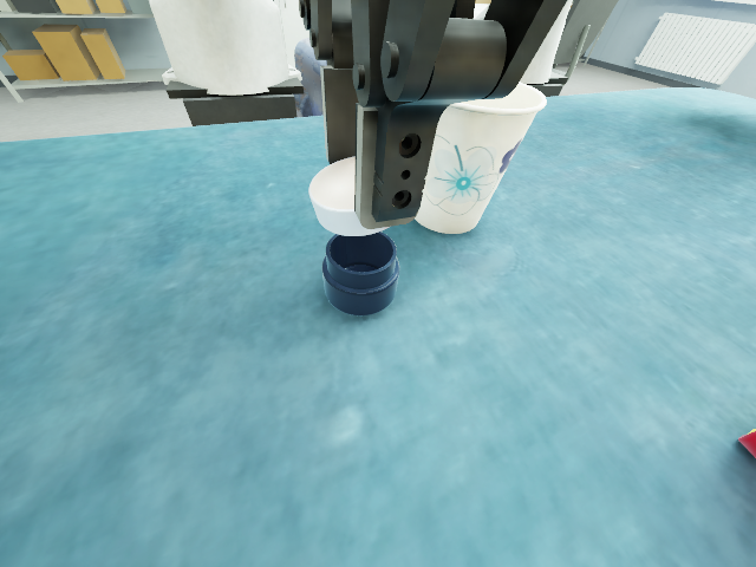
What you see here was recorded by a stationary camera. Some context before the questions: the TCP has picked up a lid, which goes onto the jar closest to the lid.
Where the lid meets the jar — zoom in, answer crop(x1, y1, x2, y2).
crop(270, 140, 450, 320)
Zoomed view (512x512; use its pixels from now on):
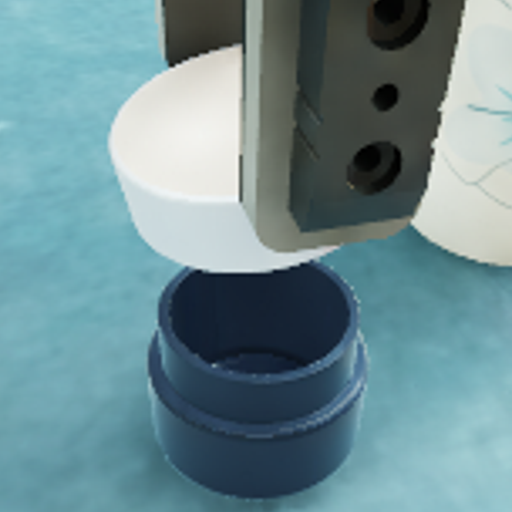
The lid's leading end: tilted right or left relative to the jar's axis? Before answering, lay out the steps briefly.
Leading end at (261, 184)
10 mm back along its center line: (250, 125)
If it were straight, that would be at (263, 123)
The difference has a component of 12.8 px left
At about 7.04 px/mm, that's 12.8 / 7.04 = 1.8 mm
Its top leans asin(1.8 / 10) = 10° that way, so its leading end points right
=> right
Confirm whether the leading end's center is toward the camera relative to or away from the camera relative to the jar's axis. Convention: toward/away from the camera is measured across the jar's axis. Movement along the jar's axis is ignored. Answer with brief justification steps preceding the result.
Leading end at (261, 184), jar at (259, 308)
Gap along the axis ≈ 26.6 mm
Pushed straight on, it lands at (258, 315)
Its miss has a component of 6.5 px toward the camera
Scale that way ≈ 3.78 px/mm
Offset = 6.5 / 3.78 = 1.7 mm
=> toward
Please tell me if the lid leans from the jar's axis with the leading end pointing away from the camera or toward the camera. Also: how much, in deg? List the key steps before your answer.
Leading end at (261, 184)
10 mm back along its center line: (250, 125)
If it were straight, that would be at (263, 123)
The difference has a component of 1.6 px toward the camera
At about 3.61 px/mm, that's 1.6 / 3.61 = 0.4 mm
Its top leans asin(0.4 / 10) = 2° that way, so its leading end points away from the camera
=> away, 2°
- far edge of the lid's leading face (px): (262, 112)
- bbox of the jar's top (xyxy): [157, 246, 361, 382]
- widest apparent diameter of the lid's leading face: 265 px
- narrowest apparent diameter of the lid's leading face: 157 px
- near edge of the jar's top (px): (258, 383)
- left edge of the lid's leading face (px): (133, 199)
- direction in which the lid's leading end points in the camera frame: [0.12, 0.62, 0.77]
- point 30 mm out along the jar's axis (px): (263, 157)
